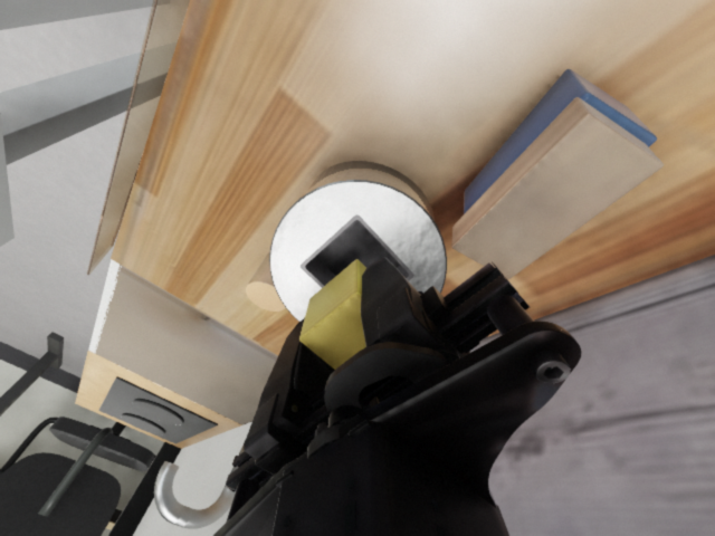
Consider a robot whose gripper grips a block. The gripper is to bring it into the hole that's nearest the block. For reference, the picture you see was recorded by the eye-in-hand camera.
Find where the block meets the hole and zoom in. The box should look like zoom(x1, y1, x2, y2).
zoom(240, 200, 480, 440)
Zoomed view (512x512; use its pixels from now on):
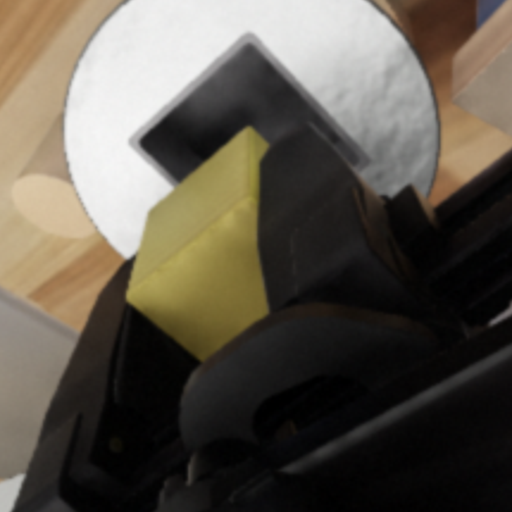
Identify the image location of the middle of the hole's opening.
(248, 151)
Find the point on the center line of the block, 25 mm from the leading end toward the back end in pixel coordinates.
(248, 293)
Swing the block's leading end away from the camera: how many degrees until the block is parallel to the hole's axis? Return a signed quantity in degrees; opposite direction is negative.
1
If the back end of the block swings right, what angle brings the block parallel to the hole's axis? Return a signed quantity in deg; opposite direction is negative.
-3
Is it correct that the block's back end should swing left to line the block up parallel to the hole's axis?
Yes
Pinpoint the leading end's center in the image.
(248, 216)
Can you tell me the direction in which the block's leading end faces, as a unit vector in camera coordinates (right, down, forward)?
[0.00, -0.41, 0.91]
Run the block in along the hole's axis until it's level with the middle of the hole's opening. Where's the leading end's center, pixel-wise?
(249, 210)
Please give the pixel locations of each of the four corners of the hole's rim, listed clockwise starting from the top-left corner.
(135, 142), (249, 40), (362, 160), (248, 249)
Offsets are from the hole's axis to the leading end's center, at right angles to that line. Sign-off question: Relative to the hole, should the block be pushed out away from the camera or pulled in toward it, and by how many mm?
In toward the camera, 13 mm
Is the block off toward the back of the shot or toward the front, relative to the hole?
Toward the back
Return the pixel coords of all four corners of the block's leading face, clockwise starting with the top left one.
(145, 210), (249, 122), (349, 222), (247, 300)
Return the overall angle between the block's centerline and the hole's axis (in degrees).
4°
